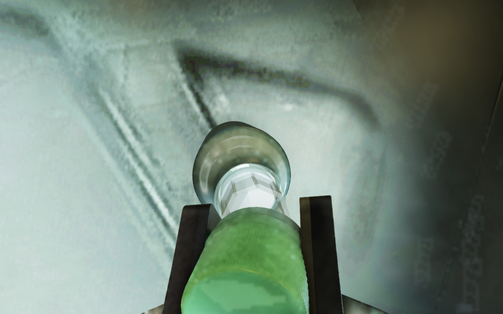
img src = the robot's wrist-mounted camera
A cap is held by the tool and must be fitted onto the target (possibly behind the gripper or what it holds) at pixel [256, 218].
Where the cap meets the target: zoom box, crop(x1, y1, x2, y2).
crop(120, 114, 320, 314)
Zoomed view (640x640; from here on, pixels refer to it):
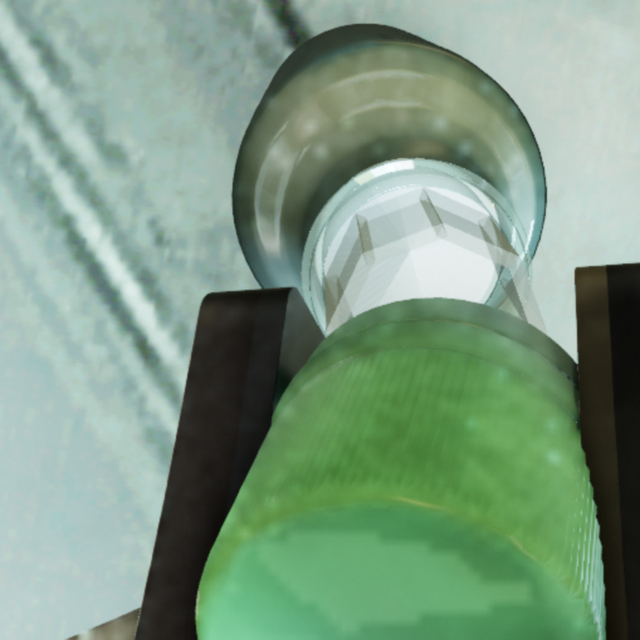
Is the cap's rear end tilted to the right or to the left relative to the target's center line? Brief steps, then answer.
Leading end at x=447, y=437
20 mm back along its center line: x=399, y=629
If it were straight, that would be at x=486, y=566
The difference has a component of 103.8 px to the left
At about 16.5 px/mm, that's 103.8 / 16.5 = 6.3 mm
Its rear end leans asin(6.3 / 20) = 18° that way, so its leading end points to the right
Final answer: left
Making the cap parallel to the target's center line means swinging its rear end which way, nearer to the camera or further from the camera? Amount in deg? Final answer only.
8 deg nearer
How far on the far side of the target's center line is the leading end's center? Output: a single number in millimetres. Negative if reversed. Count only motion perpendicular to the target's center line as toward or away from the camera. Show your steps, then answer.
Leading end at x=447, y=437, target at x=437, y=333
Gap along the axis ≈ 17.6 mm
Pushed straight on, it lands at x=424, y=363
Its miss has a component of 24.6 px further from the camera
Scale that way ≈ 10.31 px/mm
Offset = 24.6 / 10.31 = 2.4 mm
Final answer: 2.4
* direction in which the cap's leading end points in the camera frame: [0.17, -0.35, 0.92]
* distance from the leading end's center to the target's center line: 3.1 mm
